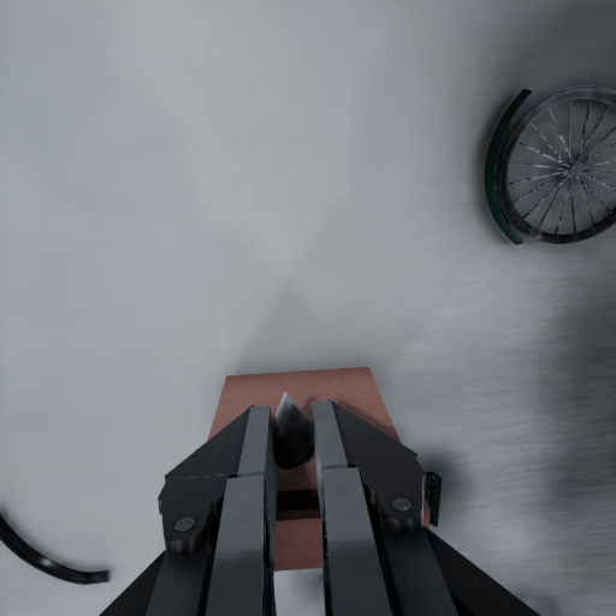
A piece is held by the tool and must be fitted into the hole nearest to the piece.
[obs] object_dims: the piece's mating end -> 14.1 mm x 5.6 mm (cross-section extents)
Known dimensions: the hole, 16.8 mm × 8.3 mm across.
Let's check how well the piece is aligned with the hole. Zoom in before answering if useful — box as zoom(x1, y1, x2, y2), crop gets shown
zoom(210, 330, 420, 540)
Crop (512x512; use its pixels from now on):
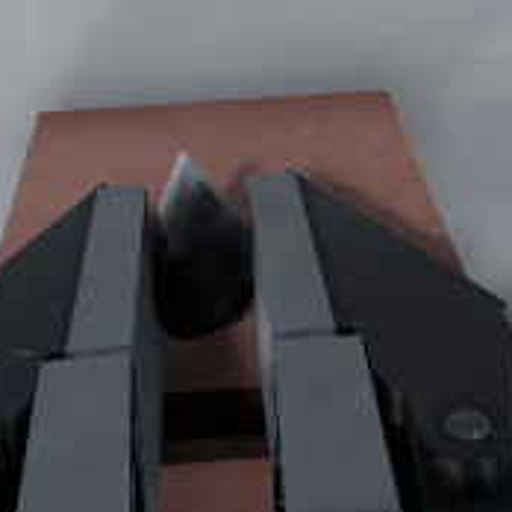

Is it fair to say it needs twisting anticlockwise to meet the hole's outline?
No

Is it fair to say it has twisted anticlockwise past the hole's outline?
Yes
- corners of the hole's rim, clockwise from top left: [140, 395], [272, 385], [277, 433], [137, 444]

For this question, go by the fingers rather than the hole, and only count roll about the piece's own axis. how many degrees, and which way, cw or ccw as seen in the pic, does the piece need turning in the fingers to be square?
17° cw

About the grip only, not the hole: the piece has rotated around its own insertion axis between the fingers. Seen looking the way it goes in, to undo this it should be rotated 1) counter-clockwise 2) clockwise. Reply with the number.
2
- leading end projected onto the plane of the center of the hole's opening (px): [205, 363]

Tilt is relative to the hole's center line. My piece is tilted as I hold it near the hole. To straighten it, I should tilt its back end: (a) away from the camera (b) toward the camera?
a
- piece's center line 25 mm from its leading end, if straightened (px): [190, 151]
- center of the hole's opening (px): [207, 414]

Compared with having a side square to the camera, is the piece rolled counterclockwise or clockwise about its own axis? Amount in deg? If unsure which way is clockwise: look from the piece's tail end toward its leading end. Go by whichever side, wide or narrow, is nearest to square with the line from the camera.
counterclockwise, 17°

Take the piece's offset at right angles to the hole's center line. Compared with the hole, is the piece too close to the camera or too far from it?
Too far

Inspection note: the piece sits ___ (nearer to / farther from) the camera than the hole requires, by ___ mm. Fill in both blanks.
Farther from, 9 mm
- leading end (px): [202, 321]
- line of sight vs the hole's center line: 48°
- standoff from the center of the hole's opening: 7 mm
